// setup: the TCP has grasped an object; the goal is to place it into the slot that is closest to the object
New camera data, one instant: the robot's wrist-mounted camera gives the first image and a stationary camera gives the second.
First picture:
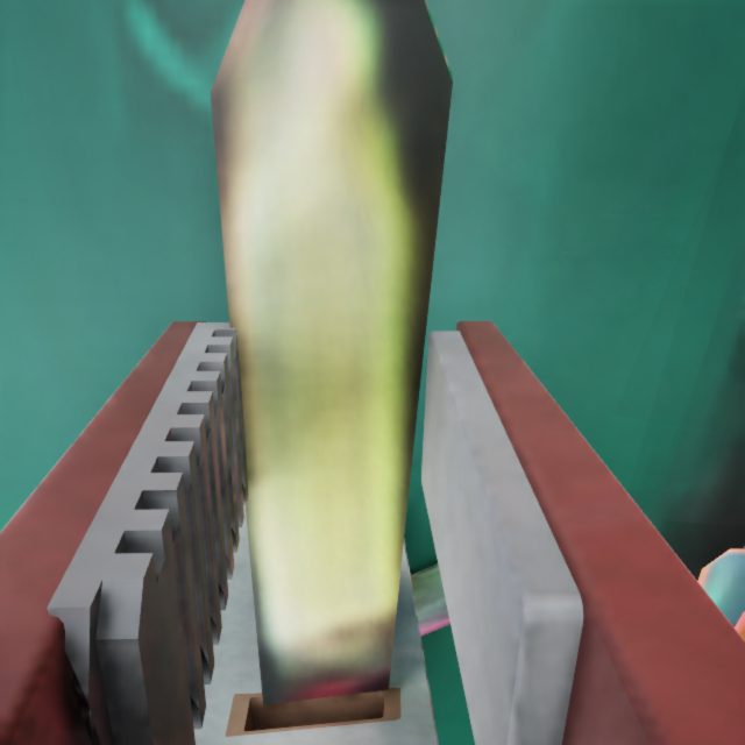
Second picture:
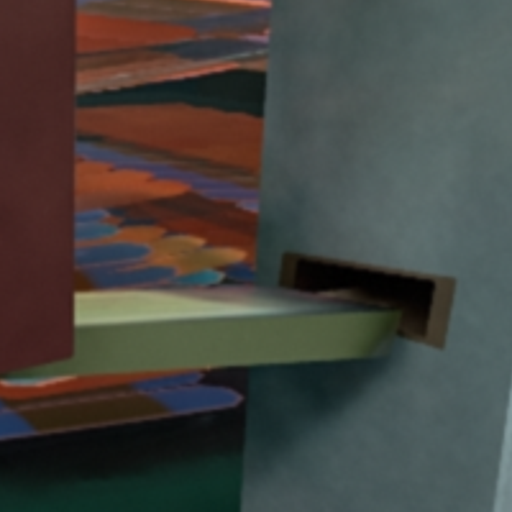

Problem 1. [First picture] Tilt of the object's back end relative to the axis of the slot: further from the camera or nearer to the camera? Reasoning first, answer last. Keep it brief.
Leading end at (327, 687)
50 mm back along its center line: (325, 398)
If it were straight, that would be at (326, 375)
The difference has a component of 20.5 px nearer to the camera
At about 4.21 px/mm, that's 20.5 / 4.21 = 4.9 mm
Its back end leans asin(4.9 / 50) = 6° that way, so its leading end points further from the camera
So: Nearer
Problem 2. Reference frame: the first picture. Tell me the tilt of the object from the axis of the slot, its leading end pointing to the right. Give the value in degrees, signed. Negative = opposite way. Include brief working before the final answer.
Leading end at (327, 687)
50 mm back along its center line: (325, 398)
If it were straight, that would be at (326, 375)
The difference has a component of 0.7 px to the left
At about 9.15 px/mm, that's 0.7 / 9.15 = 0.1 mm
Its back end leans asin(0.1 / 50) = 0° that way
So: 0
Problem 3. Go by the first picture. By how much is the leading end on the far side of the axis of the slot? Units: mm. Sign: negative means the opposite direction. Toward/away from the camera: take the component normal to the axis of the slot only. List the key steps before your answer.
The first picture: leading end at (327, 687), slot at (316, 711)
The second picture: leading end at (333, 314), slot at (358, 290)
Let g be the gap along the axis, d the offset away from the first picture's camera, and s the offset to the right in the first picture
s ≈ 1.6 mm
In the first picture it looks 3.0 mm out along the axis: 0.62 g + 0.78 d - 0.01 s = 3.0
In the second picture it looks 2.0 mm across the axis (down is positive): 0.96 d - 0.29 s = 2.0
Solving: g = 1.6 mm, d = 2.6 mm
So: 2.6
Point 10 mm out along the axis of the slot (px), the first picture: (315, 660)
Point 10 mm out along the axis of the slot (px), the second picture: (278, 302)
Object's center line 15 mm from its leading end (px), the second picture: (213, 319)
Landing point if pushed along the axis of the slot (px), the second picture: (344, 312)
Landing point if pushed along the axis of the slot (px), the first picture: (327, 694)
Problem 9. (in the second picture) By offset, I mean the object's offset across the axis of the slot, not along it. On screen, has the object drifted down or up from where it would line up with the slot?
Down
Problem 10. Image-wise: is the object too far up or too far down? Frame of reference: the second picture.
Too far down
